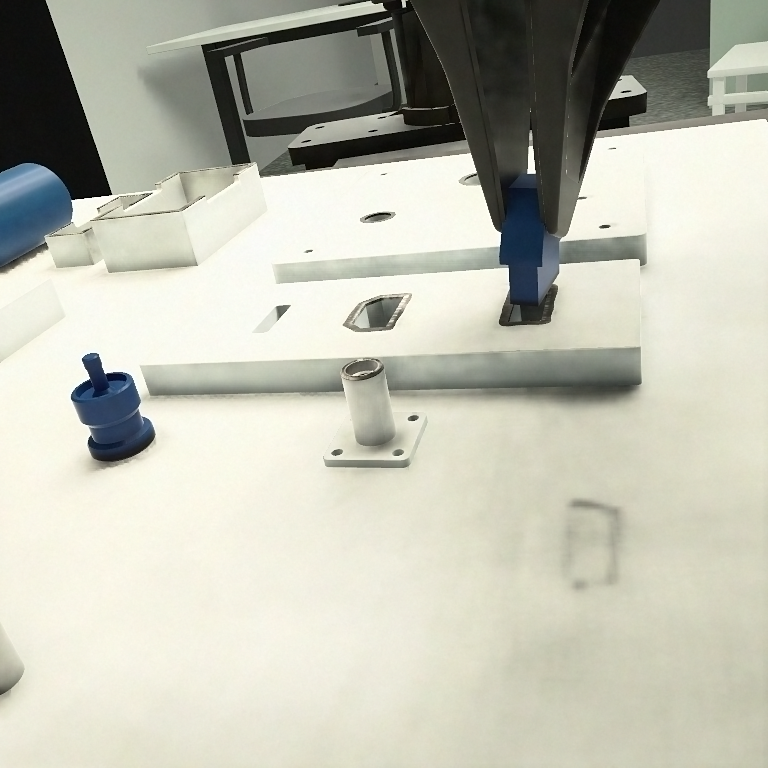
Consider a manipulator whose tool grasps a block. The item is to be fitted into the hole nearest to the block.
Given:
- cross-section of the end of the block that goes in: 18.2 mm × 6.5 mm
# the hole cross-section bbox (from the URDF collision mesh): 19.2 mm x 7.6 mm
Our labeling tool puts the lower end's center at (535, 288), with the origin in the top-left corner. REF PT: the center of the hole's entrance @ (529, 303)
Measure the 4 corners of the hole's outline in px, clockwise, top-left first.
(517, 288), (549, 286), (541, 320), (507, 322)
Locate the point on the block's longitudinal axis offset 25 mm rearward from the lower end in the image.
(532, 182)
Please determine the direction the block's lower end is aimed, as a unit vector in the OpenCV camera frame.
[0.13, 0.85, 0.52]
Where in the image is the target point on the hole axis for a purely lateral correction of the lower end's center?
(528, 291)
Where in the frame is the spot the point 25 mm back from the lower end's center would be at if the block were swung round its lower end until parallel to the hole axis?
(525, 181)
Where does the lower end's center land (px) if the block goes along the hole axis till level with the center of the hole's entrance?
(536, 299)
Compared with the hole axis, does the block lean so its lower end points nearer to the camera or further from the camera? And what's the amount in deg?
Further, 3 degrees
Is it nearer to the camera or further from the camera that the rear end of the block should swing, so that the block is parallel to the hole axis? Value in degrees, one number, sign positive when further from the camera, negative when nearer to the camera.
3
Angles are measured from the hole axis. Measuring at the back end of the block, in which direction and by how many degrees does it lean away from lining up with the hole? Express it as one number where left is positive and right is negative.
-3°
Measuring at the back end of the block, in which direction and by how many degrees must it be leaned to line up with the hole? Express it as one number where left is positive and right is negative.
+3°
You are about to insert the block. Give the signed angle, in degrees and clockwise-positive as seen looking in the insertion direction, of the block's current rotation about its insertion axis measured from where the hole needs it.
+10°
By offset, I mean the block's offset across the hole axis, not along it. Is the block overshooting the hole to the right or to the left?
right
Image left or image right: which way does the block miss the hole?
Image right
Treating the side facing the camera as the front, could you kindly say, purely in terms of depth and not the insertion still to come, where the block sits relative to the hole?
Behind it
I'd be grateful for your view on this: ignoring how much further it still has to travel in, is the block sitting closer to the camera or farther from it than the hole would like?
farther
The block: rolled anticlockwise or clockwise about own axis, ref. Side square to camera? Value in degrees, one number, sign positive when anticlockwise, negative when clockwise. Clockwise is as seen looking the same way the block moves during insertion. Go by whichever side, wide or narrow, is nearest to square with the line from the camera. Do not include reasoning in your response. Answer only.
-17
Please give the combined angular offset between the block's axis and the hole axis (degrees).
4 degrees
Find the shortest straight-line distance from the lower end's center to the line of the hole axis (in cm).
0.26 cm
